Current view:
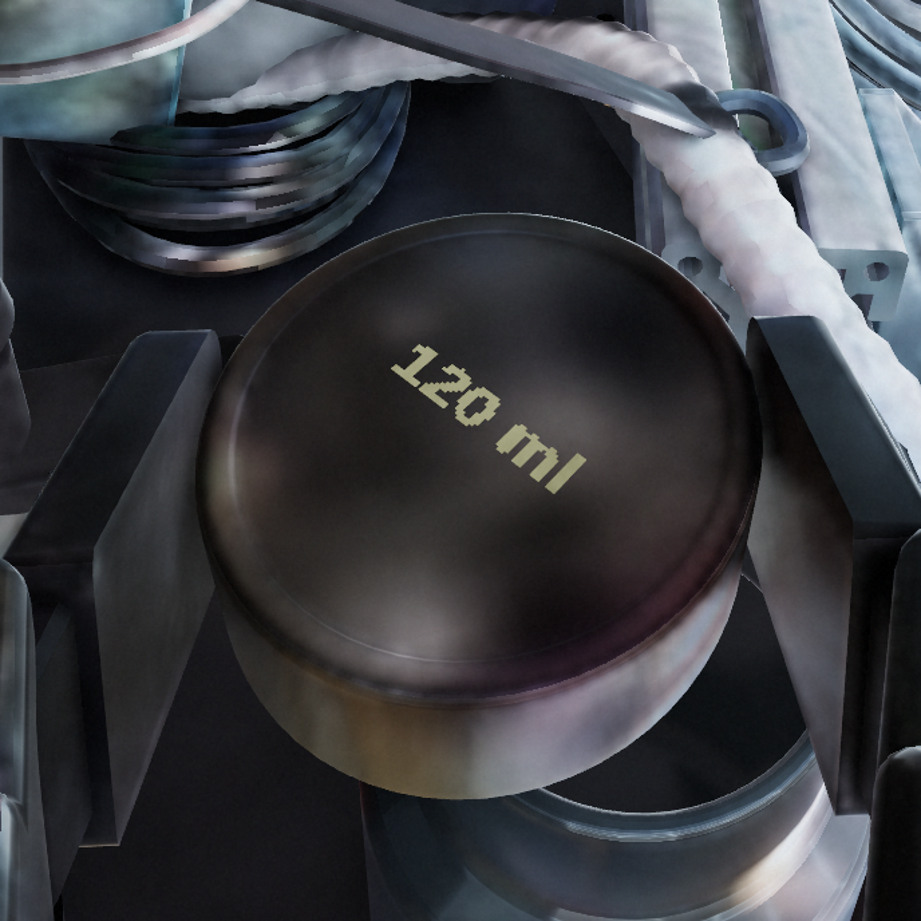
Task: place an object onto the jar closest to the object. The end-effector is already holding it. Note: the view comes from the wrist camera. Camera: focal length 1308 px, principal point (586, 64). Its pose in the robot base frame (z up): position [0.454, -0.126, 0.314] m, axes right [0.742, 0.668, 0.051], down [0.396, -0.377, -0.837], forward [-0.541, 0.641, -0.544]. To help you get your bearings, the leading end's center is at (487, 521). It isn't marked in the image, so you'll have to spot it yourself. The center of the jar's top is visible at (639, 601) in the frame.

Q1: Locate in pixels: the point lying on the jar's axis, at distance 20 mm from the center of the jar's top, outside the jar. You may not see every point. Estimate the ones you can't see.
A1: (654, 472)

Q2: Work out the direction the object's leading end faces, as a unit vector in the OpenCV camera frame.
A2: [-0.04, 0.78, 0.63]

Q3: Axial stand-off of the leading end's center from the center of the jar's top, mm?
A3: 17.0 mm

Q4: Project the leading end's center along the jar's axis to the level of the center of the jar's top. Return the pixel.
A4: (485, 630)

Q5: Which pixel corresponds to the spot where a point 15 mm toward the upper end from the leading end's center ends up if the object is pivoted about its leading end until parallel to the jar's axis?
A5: (489, 410)

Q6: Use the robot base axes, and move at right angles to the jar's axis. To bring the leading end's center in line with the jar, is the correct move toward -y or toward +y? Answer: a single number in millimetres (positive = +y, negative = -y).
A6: 13.3

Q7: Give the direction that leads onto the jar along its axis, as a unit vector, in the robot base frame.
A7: [0.00, 0.00, -1.00]

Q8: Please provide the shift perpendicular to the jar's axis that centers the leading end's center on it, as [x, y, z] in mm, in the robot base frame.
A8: [9.0, 13.3, 0.0]

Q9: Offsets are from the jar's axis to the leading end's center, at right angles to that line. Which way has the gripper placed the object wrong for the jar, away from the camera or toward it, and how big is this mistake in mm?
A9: Toward the camera, 4.6 mm.

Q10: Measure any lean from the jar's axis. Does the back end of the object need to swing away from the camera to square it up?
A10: Yes

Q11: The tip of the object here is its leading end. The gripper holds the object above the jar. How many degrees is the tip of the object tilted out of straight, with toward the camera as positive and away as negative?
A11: -5.9°
